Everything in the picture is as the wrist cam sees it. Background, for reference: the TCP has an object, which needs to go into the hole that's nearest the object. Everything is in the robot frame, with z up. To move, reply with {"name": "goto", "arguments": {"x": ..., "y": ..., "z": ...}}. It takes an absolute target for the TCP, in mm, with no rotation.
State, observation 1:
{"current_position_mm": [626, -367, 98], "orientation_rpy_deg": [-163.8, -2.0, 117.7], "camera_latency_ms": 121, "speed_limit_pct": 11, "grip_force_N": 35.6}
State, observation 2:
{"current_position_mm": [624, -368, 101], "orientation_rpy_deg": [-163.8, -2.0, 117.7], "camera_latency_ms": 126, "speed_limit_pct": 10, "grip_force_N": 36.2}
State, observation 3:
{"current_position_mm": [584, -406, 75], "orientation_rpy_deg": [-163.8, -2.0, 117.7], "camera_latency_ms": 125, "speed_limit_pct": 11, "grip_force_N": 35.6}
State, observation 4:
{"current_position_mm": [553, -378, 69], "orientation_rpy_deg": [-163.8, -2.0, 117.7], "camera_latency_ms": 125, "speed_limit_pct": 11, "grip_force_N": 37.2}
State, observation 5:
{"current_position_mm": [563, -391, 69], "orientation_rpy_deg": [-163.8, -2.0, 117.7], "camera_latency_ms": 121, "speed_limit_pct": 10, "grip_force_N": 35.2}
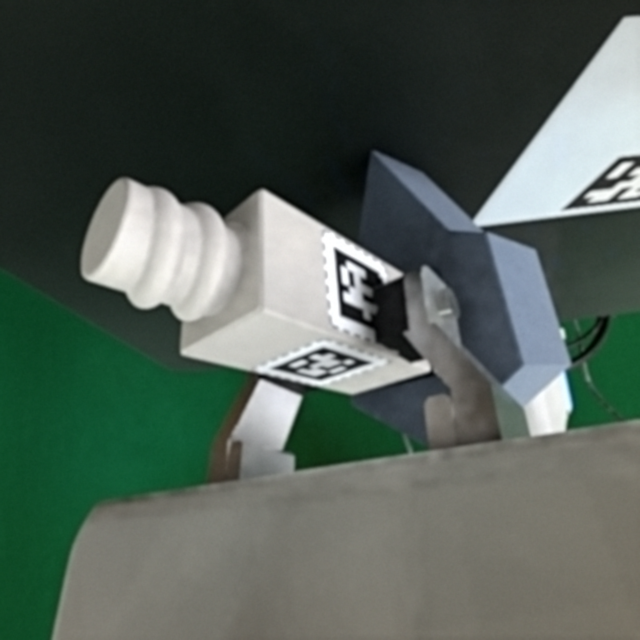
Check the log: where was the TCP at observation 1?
[626, -367, 98]
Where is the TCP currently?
[563, -391, 69]
